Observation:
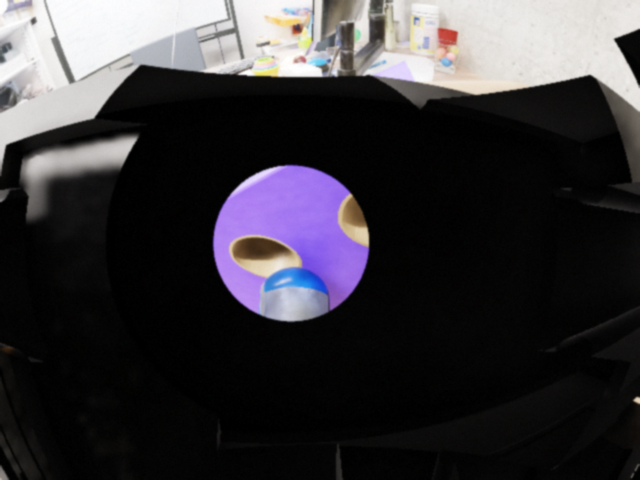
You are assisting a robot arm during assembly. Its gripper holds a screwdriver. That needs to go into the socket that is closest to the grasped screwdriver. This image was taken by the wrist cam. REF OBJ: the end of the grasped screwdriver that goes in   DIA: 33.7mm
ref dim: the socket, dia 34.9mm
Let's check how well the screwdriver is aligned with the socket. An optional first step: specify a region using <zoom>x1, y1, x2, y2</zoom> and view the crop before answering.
<zoom>200, 180, 440, 420</zoom>
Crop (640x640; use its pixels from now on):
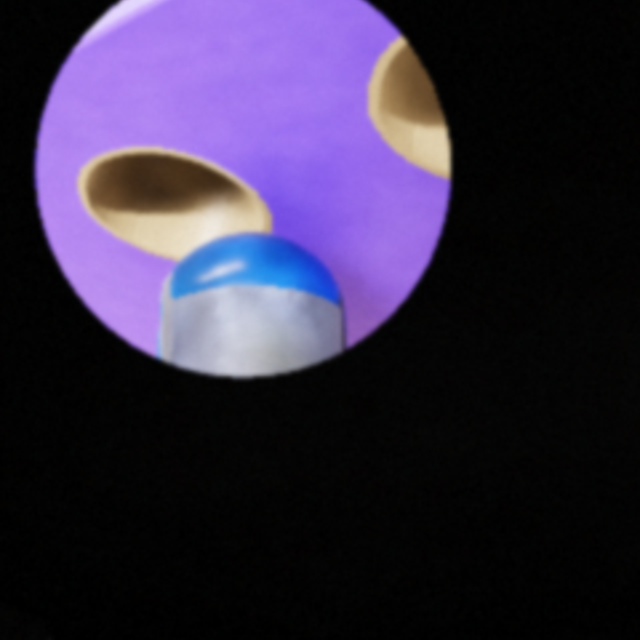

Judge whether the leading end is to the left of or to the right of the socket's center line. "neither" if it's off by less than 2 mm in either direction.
Right

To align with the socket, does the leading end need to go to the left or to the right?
Left

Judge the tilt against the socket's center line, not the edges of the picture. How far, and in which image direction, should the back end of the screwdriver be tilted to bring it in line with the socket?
11° to the left

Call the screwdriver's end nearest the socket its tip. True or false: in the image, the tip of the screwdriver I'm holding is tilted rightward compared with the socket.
False

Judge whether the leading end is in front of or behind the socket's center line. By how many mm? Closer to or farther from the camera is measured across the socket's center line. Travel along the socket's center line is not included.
Behind, 1.0 mm
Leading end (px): (250, 247)
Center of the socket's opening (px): (173, 210)
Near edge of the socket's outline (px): (182, 157)
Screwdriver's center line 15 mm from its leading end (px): (251, 320)
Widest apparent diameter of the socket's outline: 183 px
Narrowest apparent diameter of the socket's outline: 97 px
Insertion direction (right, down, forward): [0.13, -0.78, 0.61]
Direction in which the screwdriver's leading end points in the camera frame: [-0.05, -0.82, 0.57]
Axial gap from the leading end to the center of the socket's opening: 3.0 mm
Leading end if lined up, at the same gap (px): (169, 224)
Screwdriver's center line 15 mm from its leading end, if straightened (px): (235, 317)
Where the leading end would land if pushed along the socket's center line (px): (253, 233)
